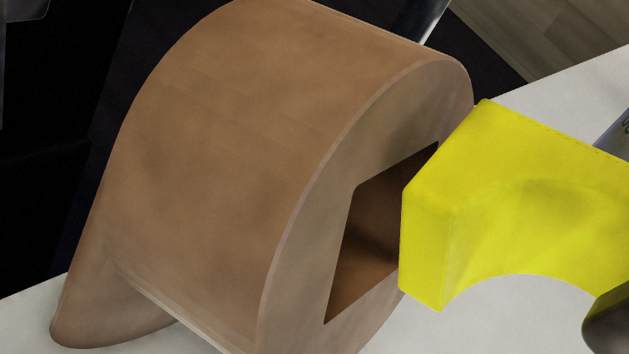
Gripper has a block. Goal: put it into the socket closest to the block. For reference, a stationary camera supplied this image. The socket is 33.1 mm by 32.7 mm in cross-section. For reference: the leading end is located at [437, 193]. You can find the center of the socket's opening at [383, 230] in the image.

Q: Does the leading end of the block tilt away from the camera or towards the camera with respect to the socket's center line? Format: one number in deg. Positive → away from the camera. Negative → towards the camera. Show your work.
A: If it were straight, the block would be seen about 72° from end-on
It's seen about 73° from end-on
Its tail end leans 73 - 72 = 1° away from the camera, so its leading end points towards the camera
Answer: -1

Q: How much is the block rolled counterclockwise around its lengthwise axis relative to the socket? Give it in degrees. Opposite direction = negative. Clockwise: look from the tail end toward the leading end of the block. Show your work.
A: Across its leading end, its midline runs from [396, 243] to [474, 148]
Matched to the socket, that would run from [400, 220] to [469, 169]
So it's rolled about 22° counterclockwise
Answer: +22

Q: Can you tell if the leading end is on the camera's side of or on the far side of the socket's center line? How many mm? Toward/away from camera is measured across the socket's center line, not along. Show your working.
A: Leading end at [437, 193], socket at [383, 230]
Gap along the axis ≈ 8.4 mm
Pushed straight in, it lands at [402, 175]
Its miss has a component of 8.8 px towards the camera
Scale that way ≈ 1.77 px/mm
Offset = 8.8 / 1.77 = 5.0 mm
Answer: camera's side, 5.0 mm
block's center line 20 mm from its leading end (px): [531, 240]
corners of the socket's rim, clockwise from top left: [354, 187], [440, 138], [404, 262], [321, 328]
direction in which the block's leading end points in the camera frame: [-0.81, -0.41, 0.41]
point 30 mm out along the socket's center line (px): [514, 302]
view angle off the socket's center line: 69°
